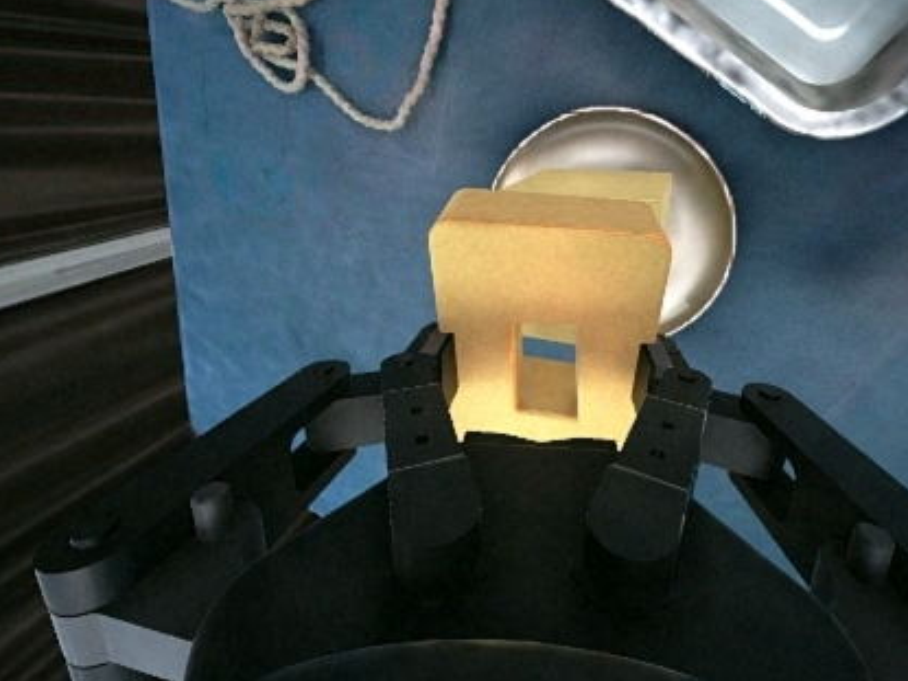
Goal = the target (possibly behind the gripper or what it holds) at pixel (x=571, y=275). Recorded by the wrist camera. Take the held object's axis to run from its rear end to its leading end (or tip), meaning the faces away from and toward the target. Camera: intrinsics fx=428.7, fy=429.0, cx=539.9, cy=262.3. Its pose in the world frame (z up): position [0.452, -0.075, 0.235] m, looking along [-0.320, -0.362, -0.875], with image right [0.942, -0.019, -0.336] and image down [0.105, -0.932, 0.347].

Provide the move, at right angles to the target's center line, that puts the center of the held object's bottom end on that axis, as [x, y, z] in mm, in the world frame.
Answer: [2.0, 7.7, 0.0]

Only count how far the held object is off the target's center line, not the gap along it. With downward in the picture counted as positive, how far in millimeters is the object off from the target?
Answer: +7.7 mm

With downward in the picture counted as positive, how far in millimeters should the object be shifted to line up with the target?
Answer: -7.7 mm

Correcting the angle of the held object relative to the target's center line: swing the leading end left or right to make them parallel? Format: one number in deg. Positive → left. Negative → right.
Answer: -17

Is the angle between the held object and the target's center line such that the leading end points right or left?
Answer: left

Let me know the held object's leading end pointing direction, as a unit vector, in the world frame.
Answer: [-0.28, 0.13, -0.95]
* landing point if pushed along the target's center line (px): [566, 291]
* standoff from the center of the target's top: 26.7 mm
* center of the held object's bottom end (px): [547, 319]

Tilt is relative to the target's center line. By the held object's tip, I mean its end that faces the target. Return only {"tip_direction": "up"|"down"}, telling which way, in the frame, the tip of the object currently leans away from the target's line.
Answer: {"tip_direction": "up"}

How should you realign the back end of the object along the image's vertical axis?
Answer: Tilt it up

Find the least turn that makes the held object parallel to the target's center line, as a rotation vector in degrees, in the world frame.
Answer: [-7, -17, 0]
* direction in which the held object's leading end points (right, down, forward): [0.05, -0.48, 0.88]

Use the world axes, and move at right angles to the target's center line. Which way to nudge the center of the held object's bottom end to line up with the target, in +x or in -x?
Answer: +x
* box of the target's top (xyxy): [492, 190, 662, 359]

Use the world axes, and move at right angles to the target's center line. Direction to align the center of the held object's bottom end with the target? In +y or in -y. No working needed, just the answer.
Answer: +y
